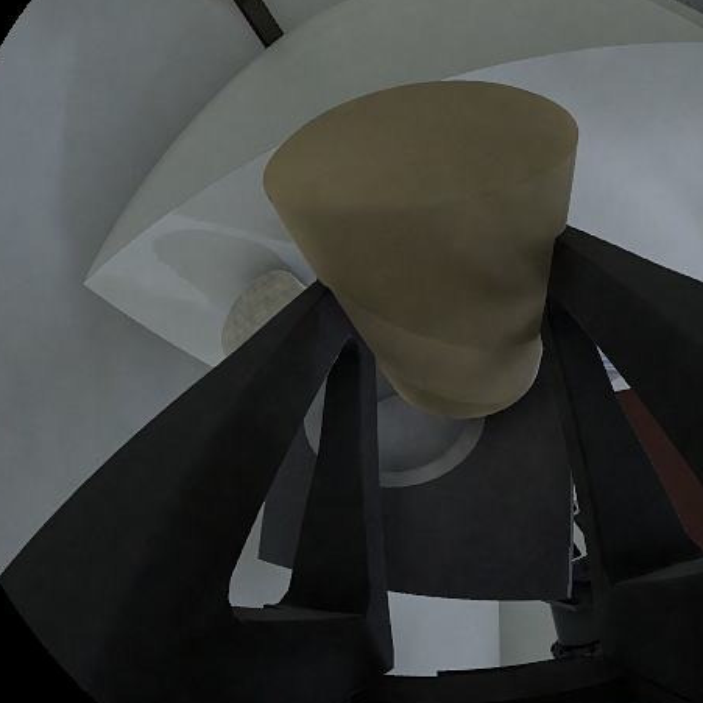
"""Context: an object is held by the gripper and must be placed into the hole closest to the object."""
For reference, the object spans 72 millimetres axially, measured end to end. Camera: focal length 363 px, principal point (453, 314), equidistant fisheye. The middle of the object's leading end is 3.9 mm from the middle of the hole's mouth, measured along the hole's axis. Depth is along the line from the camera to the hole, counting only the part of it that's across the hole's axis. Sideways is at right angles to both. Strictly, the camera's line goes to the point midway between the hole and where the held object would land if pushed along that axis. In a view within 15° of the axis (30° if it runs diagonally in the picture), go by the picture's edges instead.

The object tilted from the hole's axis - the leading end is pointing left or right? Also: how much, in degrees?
0 degrees

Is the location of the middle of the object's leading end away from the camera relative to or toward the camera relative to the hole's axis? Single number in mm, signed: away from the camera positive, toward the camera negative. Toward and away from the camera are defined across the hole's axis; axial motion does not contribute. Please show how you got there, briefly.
Leading end at (463, 362), hole at (389, 411)
Gap along the axis ≈ 3.9 mm
Pushed straight in, it lands at (464, 367)
Its miss has a component of 7.9 px away from the camera
Scale that way ≈ 3.22 px/mm
Offset = 7.9 / 3.22 = 2.5 mm
Answer: +2.5

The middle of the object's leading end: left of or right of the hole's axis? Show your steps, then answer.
Leading end at (463, 362), hole at (389, 411)
Gap along the axis ≈ 3.9 mm
Pushed straight in, it lands at (464, 367)
Its miss has a component of 86.9 px right
Scale that way ≈ 3.45 px/mm
Offset = 86.9 / 3.45 = 25.2 mm
Answer: right

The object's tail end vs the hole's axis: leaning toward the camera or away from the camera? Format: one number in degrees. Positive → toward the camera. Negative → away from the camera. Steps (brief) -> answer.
Leading end at (463, 362)
50 mm back along its center line: (437, 236)
If it were straight, that would be at (443, 241)
The difference has a component of 7.4 px away from the camera
At about 4.46 px/mm, that's 7.4 / 4.46 = 1.7 mm
Its tail end leans asin(1.7 / 50) = 2° that way, so its leading end points toward the camera
Answer: -2

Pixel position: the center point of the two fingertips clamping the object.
(443, 263)

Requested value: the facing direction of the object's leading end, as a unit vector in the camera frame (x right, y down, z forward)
[0.11, 0.53, 0.84]

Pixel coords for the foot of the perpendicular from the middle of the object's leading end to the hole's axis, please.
(385, 407)
